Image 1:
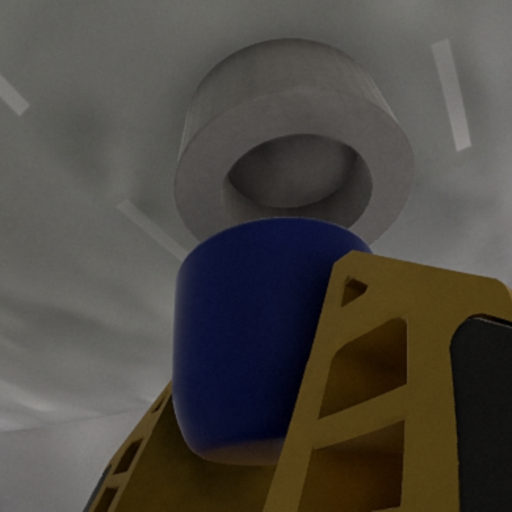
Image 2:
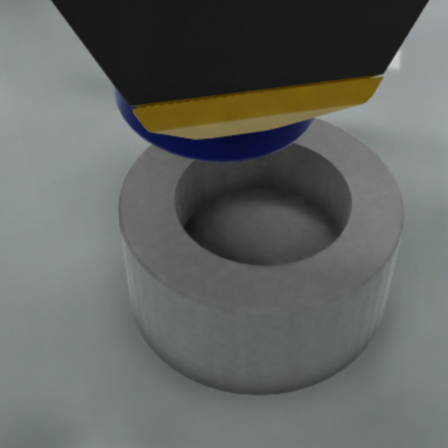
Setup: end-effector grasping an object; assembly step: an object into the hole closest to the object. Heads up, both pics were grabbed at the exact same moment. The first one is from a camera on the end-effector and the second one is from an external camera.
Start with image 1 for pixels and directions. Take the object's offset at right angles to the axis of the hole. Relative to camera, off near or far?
Near
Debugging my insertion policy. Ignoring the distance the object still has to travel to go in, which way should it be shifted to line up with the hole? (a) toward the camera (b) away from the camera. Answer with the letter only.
b
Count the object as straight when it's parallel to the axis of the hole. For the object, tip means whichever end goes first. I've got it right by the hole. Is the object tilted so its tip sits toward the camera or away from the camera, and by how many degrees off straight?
Tip toward the camera, 3°
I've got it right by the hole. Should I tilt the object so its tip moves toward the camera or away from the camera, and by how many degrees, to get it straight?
Tip away from the camera, 3°
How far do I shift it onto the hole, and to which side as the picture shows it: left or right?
8.1 mm to the right
